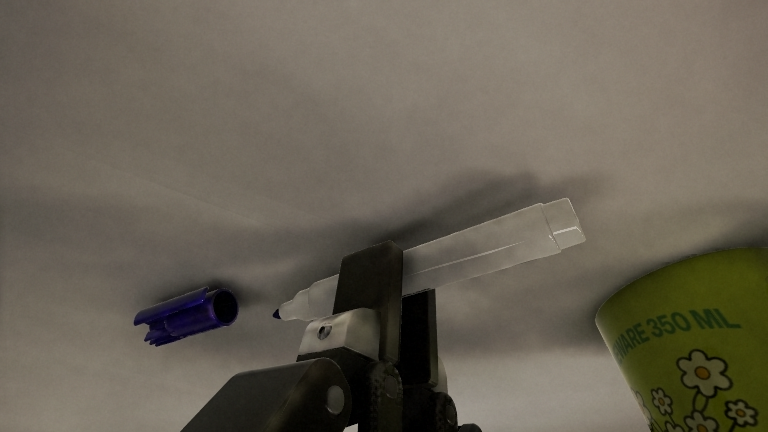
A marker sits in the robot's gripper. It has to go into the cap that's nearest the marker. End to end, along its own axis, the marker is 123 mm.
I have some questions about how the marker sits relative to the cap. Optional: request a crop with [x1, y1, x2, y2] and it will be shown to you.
[170, 220, 360, 410]
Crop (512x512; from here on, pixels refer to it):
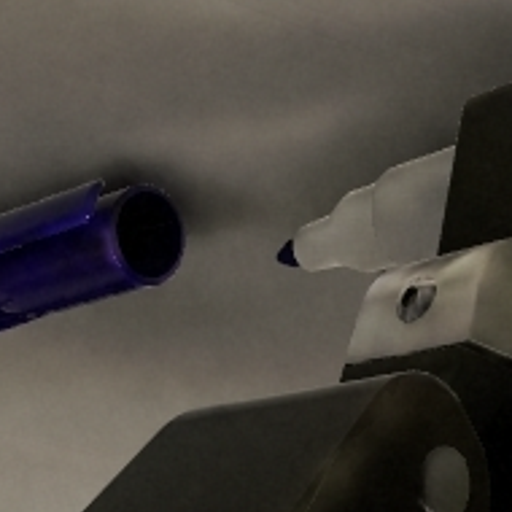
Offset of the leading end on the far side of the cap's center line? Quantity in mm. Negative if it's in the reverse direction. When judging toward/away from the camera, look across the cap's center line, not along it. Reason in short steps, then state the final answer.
Leading end at x=279, y=258, cap at x=150, y=234
Gap along the axis ≈ 12.5 mm
Pushed straight in, it lands at x=215, y=275
Its miss has a component of 56.0 px away from the camera
Scale that way ≈ 4.51 px/mm
Offset = 56.0 / 4.51 = 12.4 mm
Answer: 12.4
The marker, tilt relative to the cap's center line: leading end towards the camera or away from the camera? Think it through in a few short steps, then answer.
If it were straight, the marker would be seen about 55° from end-on
It's seen about 41° from end-on
Its back end leans 55 - 41 = 14° towards the camera, so its leading end points away from the camera
Answer: away
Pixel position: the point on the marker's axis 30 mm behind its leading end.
x=416, y=214
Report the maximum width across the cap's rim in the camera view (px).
87 px
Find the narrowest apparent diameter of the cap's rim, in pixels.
64 px
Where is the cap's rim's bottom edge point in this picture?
x=158, y=277
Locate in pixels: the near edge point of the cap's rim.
x=117, y=241
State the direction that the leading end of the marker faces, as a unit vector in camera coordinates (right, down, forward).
[-0.81, 0.35, 0.47]
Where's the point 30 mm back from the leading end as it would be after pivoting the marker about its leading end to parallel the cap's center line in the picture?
x=444, y=212
